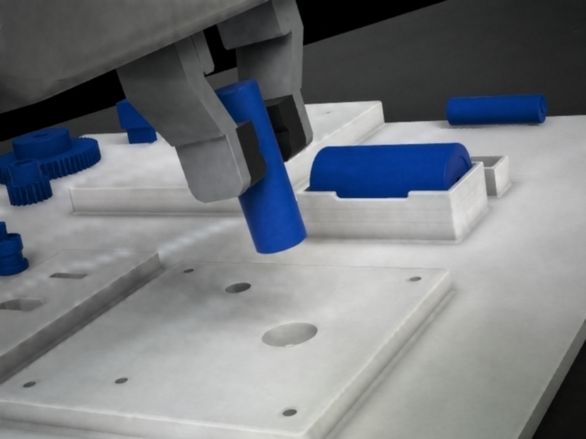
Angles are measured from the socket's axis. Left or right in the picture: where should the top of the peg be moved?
Right
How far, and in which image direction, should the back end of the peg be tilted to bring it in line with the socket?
8° to the right
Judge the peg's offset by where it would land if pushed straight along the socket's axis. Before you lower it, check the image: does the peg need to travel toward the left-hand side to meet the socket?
Yes
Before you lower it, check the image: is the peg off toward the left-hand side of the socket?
No
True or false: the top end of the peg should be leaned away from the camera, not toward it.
False
